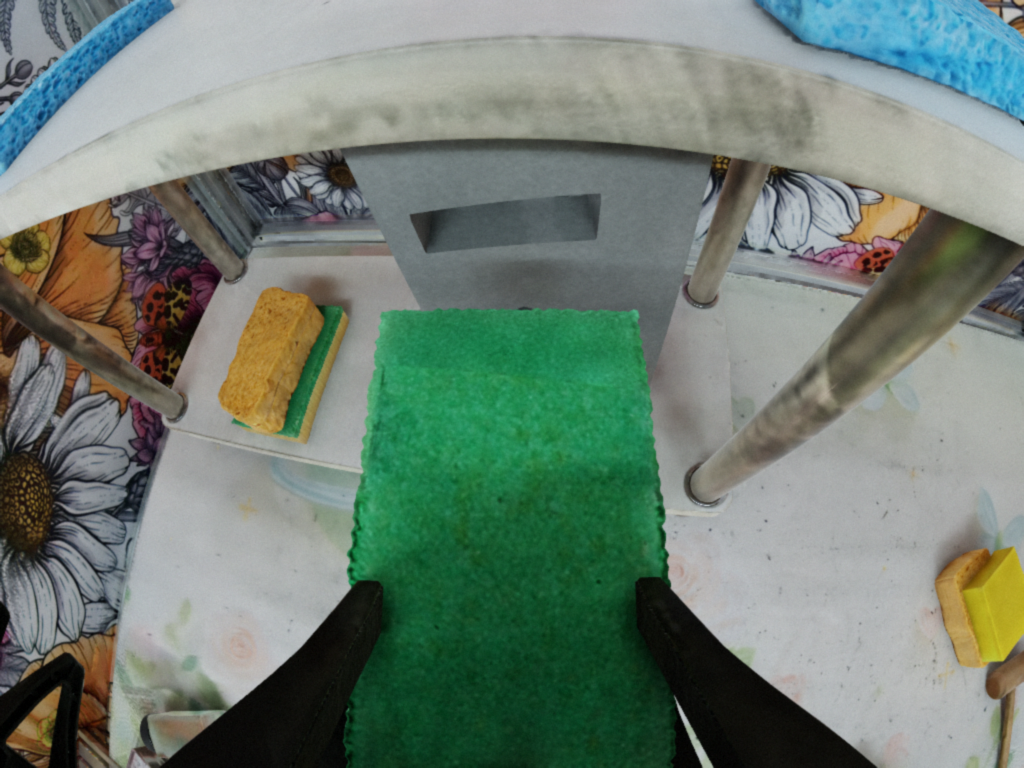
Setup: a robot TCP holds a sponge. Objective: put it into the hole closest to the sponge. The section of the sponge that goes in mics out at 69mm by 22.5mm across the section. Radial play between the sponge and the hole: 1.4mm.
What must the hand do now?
Swing the sponge's tail end 2° away from the camera, pivoting on its leading end. Roll it 7° counterclockwise, as seen from its tail end. Move the sponge 18 mm away from the camera. Then guide it straight in.
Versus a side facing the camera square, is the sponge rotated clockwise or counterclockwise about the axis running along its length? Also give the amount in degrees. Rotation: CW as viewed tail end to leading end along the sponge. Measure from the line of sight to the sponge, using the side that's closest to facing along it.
1° counterclockwise
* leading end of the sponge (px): [508, 329]
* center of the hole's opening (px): [507, 225]
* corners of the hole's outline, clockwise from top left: [408, 214], [600, 193], [599, 239], [426, 256]
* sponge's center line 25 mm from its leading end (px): [508, 411]
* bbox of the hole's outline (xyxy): [408, 193, 600, 256]
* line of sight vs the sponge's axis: 56°
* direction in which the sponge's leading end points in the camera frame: [0.00, -0.89, 0.46]
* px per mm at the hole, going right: 2.6
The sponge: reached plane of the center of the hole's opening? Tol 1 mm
no
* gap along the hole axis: 59 mm
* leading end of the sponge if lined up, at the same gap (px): [509, 360]
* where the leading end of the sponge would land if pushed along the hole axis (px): [506, 189]
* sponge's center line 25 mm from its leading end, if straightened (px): [510, 412]
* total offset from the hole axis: 18 mm
